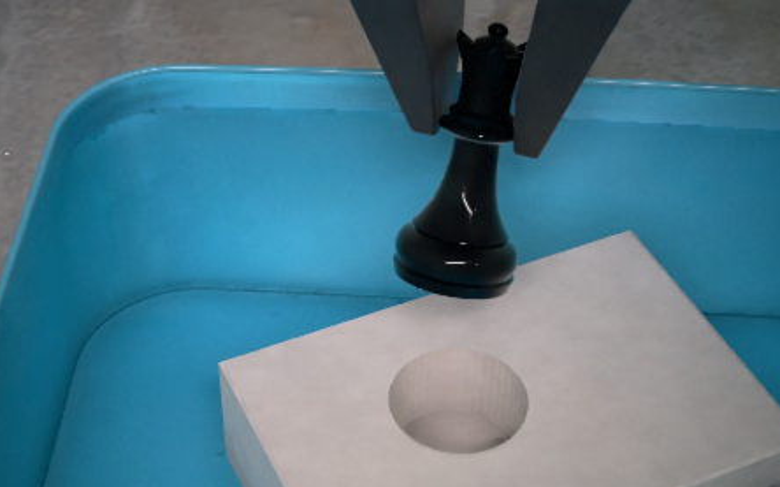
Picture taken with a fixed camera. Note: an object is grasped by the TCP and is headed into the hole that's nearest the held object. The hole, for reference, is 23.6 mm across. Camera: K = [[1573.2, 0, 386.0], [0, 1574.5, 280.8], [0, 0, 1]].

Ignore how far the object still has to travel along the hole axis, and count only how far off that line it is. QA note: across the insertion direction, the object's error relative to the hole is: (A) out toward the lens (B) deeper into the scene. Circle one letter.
B

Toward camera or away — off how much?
3.6 mm away from the camera.

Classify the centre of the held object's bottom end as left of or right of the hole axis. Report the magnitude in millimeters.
left, 2.5 mm

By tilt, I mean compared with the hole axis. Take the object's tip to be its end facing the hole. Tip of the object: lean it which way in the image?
Right

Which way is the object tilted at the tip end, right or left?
Left

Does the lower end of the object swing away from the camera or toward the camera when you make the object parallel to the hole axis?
away

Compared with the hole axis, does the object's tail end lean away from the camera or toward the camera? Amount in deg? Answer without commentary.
away, 26°

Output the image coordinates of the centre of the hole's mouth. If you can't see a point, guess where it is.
(458, 399)

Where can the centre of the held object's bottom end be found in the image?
(451, 278)

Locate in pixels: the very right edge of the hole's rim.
(528, 404)

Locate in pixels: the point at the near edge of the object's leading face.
(453, 299)

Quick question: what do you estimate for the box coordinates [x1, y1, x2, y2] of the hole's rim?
[388, 348, 528, 453]

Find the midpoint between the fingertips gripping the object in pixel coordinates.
(475, 133)

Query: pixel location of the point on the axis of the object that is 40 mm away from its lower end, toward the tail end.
(498, 31)

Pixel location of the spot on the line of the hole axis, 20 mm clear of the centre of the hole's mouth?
(464, 316)

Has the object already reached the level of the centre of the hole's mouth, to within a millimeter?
no

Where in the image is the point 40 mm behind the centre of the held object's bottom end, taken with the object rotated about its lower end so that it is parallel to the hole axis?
(463, 76)

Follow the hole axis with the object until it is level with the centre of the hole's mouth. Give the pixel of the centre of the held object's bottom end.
(444, 382)

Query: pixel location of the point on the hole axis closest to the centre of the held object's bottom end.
(465, 295)
